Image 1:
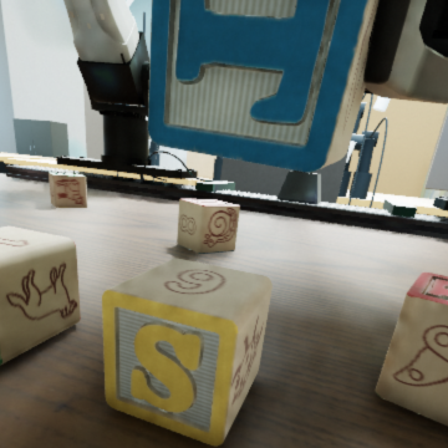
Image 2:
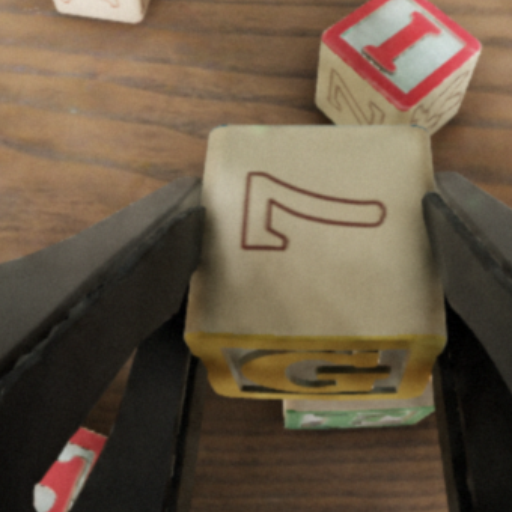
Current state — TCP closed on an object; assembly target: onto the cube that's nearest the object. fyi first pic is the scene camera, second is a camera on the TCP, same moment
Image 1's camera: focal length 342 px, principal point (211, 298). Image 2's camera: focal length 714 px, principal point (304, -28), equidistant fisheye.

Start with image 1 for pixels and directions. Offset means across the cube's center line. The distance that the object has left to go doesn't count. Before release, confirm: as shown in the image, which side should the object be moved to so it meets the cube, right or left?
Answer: Left
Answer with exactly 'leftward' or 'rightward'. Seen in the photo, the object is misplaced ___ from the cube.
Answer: rightward
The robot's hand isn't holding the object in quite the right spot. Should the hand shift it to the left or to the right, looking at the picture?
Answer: It should shift it to the left.
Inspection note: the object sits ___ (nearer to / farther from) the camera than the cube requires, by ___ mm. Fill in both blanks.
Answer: Nearer to, 1.2 mm
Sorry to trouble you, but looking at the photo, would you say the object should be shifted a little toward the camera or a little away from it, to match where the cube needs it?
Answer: away
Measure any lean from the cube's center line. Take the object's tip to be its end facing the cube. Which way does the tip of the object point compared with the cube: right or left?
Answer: Left
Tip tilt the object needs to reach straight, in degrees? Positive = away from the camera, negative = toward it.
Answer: -6°
